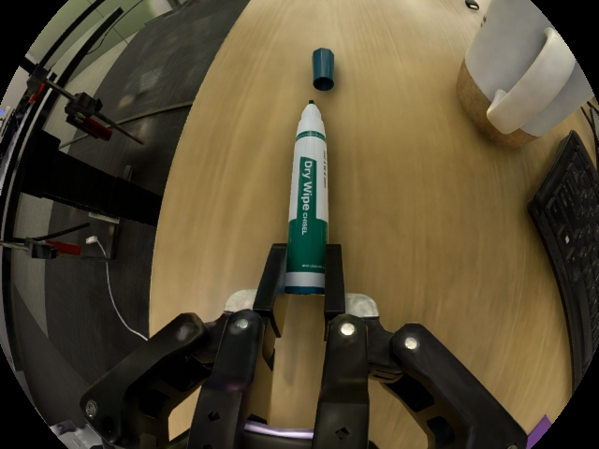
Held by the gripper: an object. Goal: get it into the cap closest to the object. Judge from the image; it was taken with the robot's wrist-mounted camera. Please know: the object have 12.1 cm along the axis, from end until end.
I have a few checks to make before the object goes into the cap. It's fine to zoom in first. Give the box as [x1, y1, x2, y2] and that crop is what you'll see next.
[280, 20, 380, 120]
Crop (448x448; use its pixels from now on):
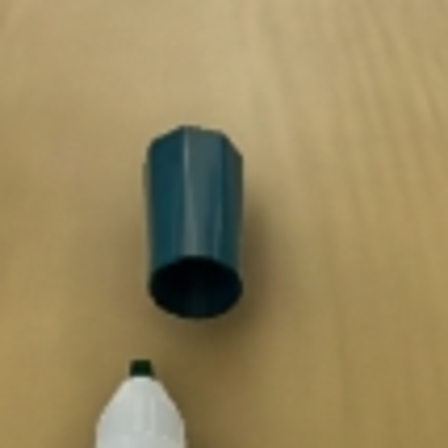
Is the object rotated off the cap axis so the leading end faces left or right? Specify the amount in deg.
Left, 1°
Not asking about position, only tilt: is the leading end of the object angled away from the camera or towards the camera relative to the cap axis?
Away
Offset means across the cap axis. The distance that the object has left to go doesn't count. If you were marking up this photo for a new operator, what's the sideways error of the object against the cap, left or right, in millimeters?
Left, 7.8 mm
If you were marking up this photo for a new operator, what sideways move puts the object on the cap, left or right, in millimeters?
Right, 7.8 mm
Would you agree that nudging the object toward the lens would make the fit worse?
No
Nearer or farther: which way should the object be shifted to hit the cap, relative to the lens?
Nearer
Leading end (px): (143, 366)
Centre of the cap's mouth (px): (195, 288)
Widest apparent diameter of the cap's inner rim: 85 px
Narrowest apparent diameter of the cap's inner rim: 58 px
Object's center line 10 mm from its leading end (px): (142, 407)
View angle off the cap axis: 43°
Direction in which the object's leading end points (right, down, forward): [0.05, -0.94, 0.33]
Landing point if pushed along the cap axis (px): (144, 315)
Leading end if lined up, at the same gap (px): (196, 339)
